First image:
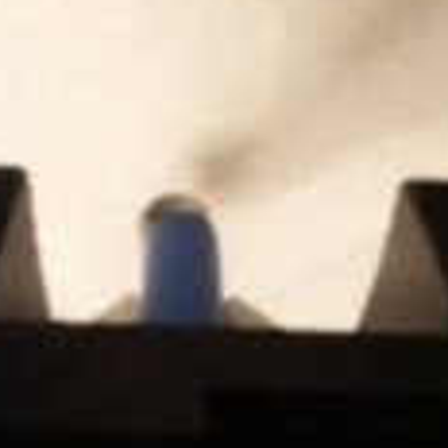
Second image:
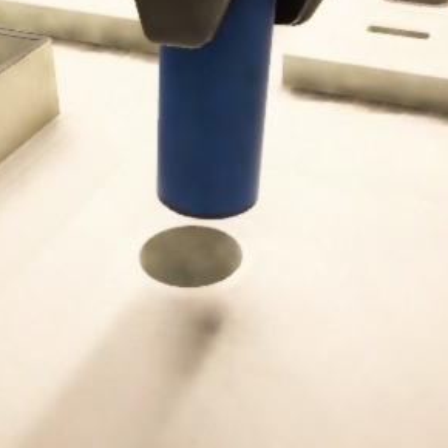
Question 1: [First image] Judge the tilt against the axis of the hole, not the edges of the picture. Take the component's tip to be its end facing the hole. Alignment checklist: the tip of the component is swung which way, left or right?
right

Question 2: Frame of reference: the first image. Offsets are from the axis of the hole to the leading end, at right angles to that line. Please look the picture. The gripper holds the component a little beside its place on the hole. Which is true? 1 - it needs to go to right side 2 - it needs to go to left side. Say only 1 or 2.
2

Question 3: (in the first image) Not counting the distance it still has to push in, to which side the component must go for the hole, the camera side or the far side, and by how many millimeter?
To the far side, 5 mm.

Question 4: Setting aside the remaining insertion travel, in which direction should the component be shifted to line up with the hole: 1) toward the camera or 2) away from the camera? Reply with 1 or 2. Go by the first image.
2
